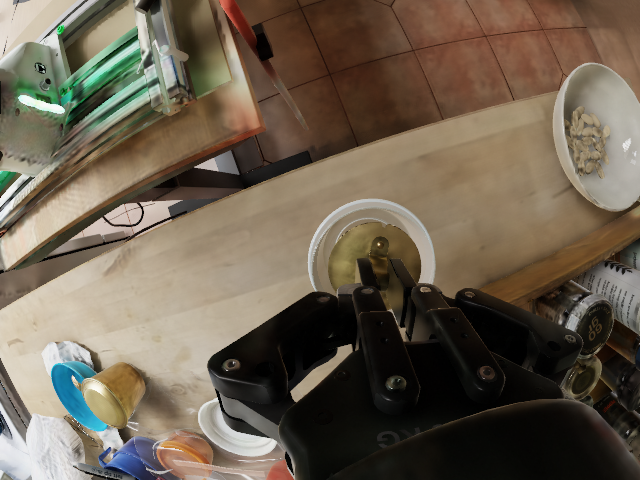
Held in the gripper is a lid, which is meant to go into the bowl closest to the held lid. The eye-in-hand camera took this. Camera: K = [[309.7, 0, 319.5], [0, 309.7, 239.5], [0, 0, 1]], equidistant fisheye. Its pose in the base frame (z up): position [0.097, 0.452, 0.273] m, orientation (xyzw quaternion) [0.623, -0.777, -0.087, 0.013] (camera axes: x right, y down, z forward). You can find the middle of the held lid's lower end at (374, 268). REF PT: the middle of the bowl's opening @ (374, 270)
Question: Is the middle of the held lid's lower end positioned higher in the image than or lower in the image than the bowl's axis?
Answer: Higher
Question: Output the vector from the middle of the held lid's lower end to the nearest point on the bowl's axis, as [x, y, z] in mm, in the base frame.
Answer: [-4.4, 0.3, 0.0]
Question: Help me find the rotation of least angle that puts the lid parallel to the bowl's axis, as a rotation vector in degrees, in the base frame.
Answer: [2, 1, 0]
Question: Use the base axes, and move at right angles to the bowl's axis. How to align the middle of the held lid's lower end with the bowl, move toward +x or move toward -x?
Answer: -x
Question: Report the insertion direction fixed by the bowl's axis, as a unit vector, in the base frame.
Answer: [0.00, 0.00, -1.00]
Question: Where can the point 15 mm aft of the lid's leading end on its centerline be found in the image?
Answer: (376, 275)
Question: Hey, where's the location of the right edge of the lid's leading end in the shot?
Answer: (420, 269)
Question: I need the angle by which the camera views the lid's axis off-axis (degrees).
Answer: 16°
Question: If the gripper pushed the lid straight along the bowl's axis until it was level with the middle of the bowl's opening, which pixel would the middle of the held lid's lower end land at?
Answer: (373, 264)
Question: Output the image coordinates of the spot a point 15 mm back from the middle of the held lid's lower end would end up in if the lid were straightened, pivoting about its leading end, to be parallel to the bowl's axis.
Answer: (377, 274)
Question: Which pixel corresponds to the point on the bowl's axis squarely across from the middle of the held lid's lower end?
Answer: (375, 275)
